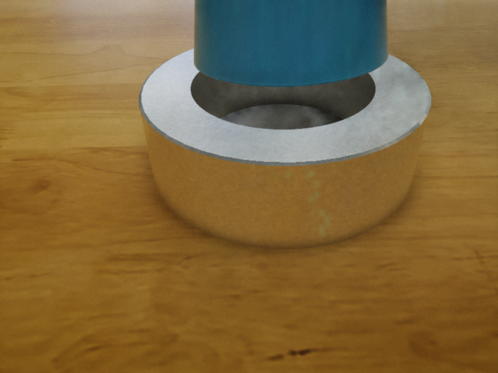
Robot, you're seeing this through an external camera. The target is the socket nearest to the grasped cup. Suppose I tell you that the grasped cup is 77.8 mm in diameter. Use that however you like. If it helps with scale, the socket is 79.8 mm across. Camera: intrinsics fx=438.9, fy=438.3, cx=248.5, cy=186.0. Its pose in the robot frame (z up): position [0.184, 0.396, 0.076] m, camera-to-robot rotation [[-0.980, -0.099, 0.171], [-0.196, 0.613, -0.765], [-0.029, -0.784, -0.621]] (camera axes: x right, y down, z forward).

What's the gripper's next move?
Swing the grasped cup's upper end 2.2° to the right and 5.9° toward the viewer, pivoting on its bottom. Move the grasped cup 3 mm to the left and 5 mm away from the viewer. Then push it straight in.

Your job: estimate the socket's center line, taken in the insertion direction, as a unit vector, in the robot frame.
[0.00, 0.00, -1.00]

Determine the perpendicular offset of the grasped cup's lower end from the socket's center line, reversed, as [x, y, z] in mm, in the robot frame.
[3.3, -4.5, 0.0]

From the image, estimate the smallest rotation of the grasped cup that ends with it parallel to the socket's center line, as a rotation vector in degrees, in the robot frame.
[-6, -3, 0]

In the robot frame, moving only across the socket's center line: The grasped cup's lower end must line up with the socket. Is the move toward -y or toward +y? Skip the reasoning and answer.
-y

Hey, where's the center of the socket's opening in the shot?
(281, 82)

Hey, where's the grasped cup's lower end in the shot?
(289, 54)

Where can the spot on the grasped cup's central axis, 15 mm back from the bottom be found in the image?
(288, 16)

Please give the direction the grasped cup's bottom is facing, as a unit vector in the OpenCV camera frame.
[0.06, 0.84, 0.53]

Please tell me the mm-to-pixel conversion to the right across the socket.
2.3

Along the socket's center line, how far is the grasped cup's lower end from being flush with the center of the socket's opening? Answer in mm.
14 mm

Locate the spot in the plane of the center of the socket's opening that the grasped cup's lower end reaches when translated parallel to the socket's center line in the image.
(288, 87)

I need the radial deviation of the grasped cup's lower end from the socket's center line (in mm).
6 mm

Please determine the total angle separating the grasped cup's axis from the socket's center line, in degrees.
6.3°
